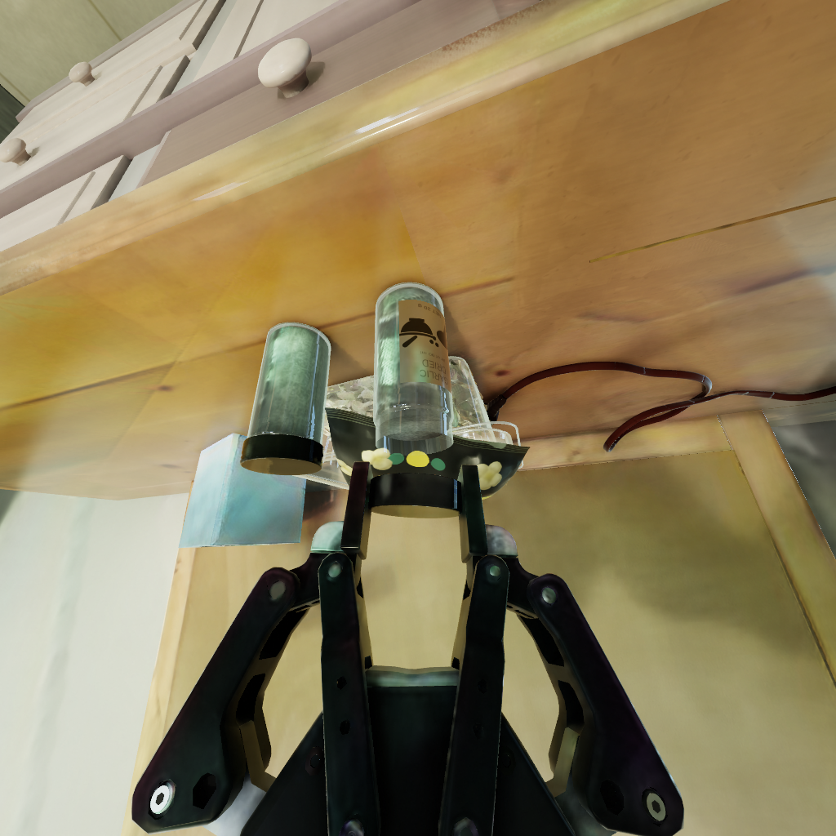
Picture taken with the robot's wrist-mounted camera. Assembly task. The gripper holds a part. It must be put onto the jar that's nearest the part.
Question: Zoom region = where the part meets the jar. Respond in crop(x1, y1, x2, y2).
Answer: crop(350, 390, 490, 530)
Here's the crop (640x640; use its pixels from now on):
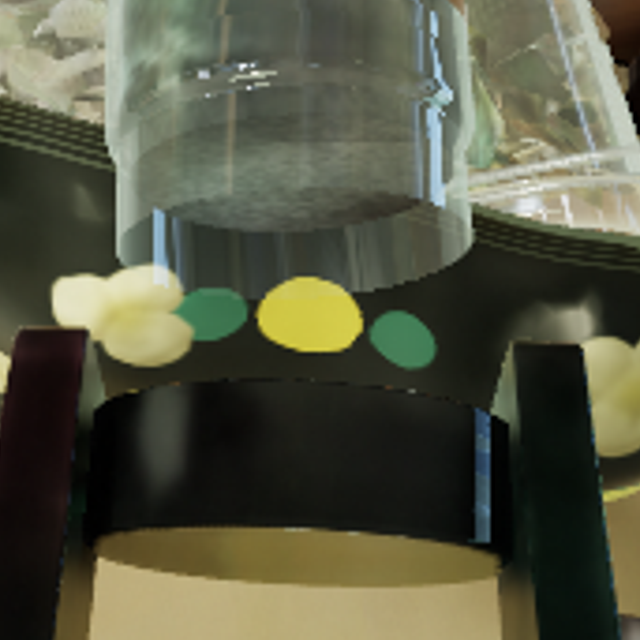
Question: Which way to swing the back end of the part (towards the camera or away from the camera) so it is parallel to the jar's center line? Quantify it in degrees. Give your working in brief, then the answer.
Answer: If it were straight, the part would be seen about 80° from end-on
It's seen about 78° from end-on
Its back end leans 80 - 78 = 2° towards the camera, so its leading end points away from the camera
=> away, 2 degrees
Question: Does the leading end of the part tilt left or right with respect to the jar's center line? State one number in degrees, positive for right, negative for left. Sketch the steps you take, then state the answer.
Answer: Leading end at [303, 432]
10 mm back along its center line: [299, 530]
If it were straight, that would be at [307, 531]
The difference has a component of 8.5 px left
At about 9.8 px/mm, that's 8.5 / 9.8 = 0.9 mm
Its back end leans asin(0.9 / 10) = 5° that way, so its leading end points right
=> 5
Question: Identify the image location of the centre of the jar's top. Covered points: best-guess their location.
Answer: [292, 179]
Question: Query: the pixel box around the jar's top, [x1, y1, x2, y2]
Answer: [129, 114, 455, 231]
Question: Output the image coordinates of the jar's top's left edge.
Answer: [128, 185]
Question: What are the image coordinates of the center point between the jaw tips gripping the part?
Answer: [302, 362]
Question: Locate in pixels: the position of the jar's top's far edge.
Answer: [294, 231]
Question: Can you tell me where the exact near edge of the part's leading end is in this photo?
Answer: [302, 378]
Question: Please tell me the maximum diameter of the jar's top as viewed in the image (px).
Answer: 326 px
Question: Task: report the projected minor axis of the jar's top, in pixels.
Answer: 117 px
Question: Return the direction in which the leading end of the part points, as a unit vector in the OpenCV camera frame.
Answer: [0.05, -0.90, 0.42]
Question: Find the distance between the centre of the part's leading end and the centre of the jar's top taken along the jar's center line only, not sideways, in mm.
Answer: 28.3 mm
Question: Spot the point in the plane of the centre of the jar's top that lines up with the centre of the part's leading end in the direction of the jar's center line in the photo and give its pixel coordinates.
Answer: [294, 180]
